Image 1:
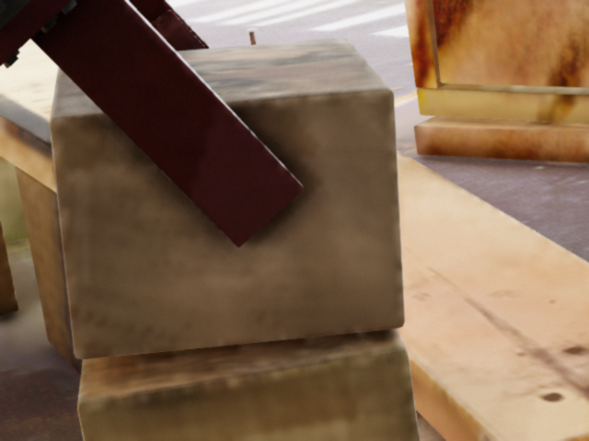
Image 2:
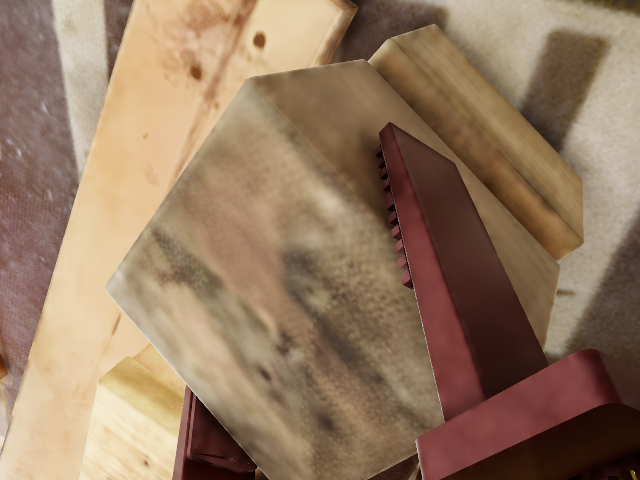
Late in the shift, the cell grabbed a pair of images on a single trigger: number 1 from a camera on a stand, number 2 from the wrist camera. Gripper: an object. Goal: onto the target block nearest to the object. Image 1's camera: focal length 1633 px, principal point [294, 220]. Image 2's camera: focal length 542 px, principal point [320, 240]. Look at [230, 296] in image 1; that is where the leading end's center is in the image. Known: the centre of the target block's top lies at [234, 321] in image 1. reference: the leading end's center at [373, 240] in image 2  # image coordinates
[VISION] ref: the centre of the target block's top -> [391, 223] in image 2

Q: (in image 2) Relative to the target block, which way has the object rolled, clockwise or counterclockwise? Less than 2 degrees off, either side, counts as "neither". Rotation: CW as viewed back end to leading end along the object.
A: neither
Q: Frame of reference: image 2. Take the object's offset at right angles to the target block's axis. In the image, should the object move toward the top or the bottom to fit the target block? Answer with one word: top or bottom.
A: top
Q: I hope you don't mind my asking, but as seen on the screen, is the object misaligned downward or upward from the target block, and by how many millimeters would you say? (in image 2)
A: Downward, 4.8 mm
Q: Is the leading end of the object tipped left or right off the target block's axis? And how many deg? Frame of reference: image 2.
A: 3 degrees right
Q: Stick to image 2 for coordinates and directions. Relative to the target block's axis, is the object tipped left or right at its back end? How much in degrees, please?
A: 3 degrees left
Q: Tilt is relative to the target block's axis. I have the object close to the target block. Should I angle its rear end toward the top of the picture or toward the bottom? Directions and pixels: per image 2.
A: Bottom
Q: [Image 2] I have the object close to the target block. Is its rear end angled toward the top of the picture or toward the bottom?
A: Top
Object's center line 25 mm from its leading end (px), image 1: [223, 211]
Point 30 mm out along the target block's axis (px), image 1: [217, 220]
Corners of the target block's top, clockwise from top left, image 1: [87, 299], [366, 253], [408, 348], [75, 404]
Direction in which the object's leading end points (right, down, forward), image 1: [0.06, 0.96, 0.28]
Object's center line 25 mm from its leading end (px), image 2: [343, 268]
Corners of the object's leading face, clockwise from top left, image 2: [364, 56], [563, 267], [381, 388], [230, 220]
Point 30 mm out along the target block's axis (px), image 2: [362, 261]
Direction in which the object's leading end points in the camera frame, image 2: [0.45, -0.34, 0.83]
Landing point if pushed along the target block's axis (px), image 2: [378, 234]
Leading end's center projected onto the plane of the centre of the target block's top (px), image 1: [233, 314]
